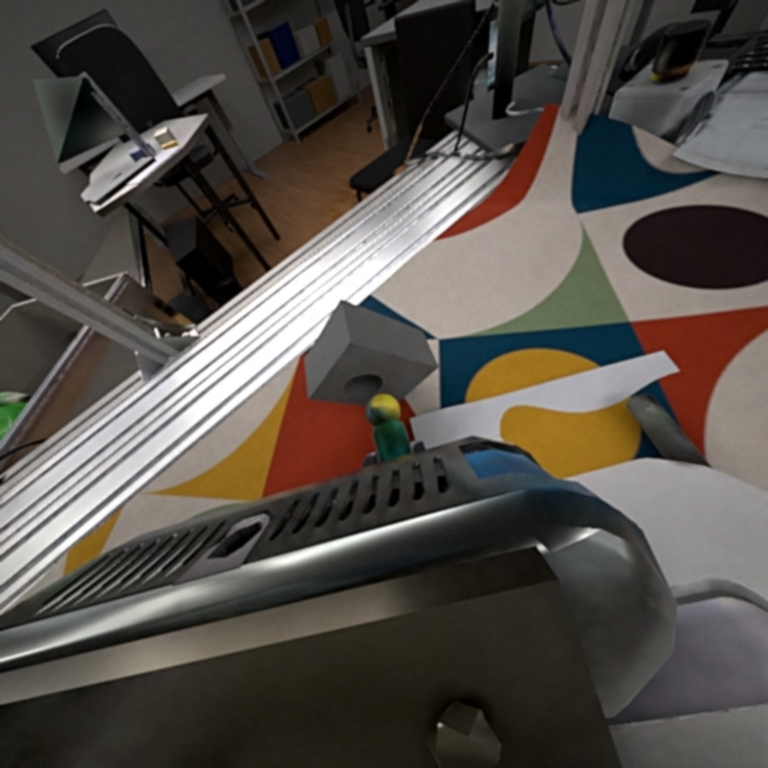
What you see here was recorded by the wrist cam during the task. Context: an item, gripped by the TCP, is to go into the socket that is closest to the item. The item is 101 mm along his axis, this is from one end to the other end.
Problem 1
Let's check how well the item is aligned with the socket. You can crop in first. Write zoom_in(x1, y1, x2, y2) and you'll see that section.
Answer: zoom_in(300, 340, 450, 490)
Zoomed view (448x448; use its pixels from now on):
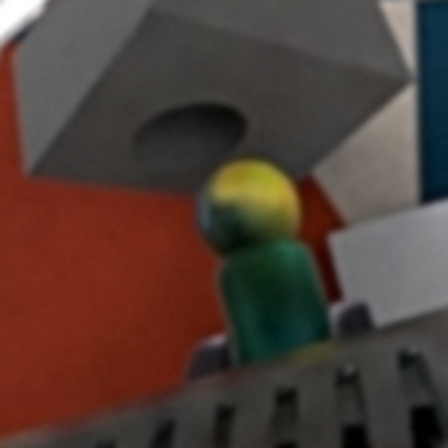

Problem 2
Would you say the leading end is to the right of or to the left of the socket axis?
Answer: right

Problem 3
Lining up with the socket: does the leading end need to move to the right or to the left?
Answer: left

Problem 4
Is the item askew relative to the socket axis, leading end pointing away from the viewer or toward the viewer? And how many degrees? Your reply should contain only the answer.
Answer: toward, 14°

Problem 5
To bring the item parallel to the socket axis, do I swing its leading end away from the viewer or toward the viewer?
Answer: away

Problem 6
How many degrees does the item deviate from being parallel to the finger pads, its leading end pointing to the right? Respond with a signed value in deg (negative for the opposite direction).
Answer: -1

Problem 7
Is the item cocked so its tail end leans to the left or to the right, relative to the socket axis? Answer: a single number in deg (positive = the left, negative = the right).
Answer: -2

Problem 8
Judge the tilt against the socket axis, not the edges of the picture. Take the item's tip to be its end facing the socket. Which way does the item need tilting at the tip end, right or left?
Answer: Right
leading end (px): (232, 165)
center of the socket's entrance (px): (189, 138)
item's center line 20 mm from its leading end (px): (255, 240)
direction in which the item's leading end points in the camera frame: [-0.28, -0.91, 0.31]
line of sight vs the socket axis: 57°
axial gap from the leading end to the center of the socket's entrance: 11 mm
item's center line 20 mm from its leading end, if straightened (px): (252, 235)
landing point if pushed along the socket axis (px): (223, 129)
